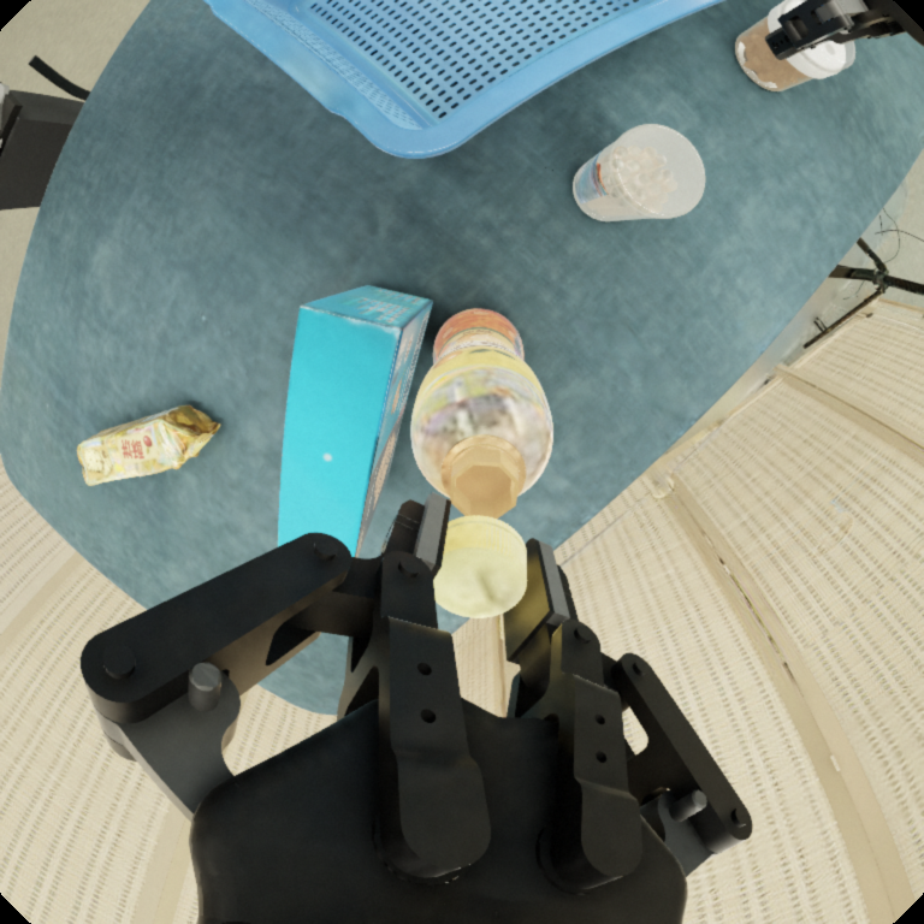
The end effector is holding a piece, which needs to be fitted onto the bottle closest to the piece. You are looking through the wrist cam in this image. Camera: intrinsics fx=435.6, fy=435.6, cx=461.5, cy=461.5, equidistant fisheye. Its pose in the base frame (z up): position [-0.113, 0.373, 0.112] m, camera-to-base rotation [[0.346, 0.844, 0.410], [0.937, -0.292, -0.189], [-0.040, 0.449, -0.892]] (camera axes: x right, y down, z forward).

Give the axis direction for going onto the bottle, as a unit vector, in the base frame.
[0.00, 0.00, -1.00]

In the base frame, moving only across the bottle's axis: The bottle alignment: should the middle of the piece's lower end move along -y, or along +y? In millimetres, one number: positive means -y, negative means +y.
-4.8

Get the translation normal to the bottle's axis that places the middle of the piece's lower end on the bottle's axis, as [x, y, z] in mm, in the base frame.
[-7.9, 4.8, 0.0]

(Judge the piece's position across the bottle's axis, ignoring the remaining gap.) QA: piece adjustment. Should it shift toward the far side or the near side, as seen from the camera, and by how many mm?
Near side, 9.1 mm

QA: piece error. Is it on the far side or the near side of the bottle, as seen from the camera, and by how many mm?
Far side, 9.1 mm

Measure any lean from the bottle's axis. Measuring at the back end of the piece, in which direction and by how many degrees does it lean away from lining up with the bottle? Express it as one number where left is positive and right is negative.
+3°

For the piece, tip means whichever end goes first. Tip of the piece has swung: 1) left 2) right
2

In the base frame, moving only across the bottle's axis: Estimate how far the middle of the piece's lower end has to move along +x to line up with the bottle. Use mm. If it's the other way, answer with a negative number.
-7.9

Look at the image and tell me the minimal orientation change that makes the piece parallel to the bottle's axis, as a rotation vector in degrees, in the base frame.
[-3, 0, 0]

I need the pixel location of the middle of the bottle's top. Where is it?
(484, 492)

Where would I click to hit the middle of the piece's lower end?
(477, 554)

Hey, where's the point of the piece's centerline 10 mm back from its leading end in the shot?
(475, 576)

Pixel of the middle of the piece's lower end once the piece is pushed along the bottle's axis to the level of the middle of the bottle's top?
(478, 513)

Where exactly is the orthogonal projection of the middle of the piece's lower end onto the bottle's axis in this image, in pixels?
(484, 531)
